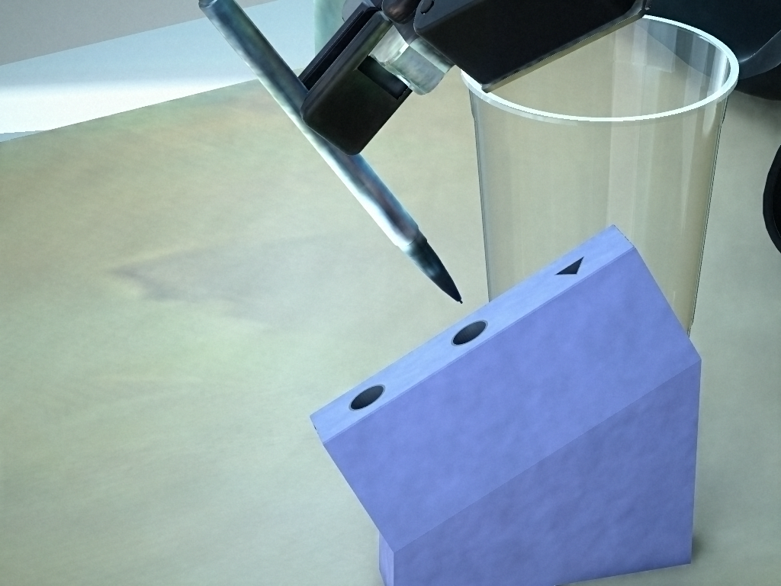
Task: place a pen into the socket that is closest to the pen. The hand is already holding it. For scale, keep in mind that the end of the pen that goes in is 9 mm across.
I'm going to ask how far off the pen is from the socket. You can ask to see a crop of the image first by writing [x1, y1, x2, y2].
[360, 200, 540, 380]
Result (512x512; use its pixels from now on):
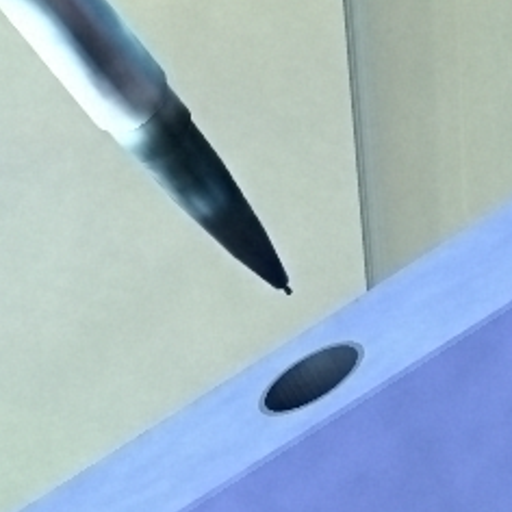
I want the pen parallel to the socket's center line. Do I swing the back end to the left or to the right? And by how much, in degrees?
6° right
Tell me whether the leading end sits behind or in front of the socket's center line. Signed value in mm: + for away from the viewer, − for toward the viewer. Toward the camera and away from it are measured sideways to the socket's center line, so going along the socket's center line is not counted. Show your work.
Leading end at (289, 292), socket at (311, 378)
Gap along the axis ≈ 10.5 mm
Pushed straight in, it lands at (339, 373)
Its miss has a component of 10.8 px toward the viewer
Scale that way ≈ 3.6 px/mm
Offset = 10.8 / 3.6 = 3.0 mm
So: -3.0
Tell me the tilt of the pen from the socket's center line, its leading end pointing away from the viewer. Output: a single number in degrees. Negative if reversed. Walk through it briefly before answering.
If it were straight, the pen would be seen about 69° from end-on
It's seen about 56° from end-on
Its back end leans 69 - 56 = 13° toward the viewer, so its leading end points away from the viewer
So: 13
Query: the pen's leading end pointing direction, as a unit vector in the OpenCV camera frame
[0.54, 0.65, 0.54]
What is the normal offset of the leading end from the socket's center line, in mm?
4.1
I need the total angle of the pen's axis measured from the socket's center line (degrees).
14
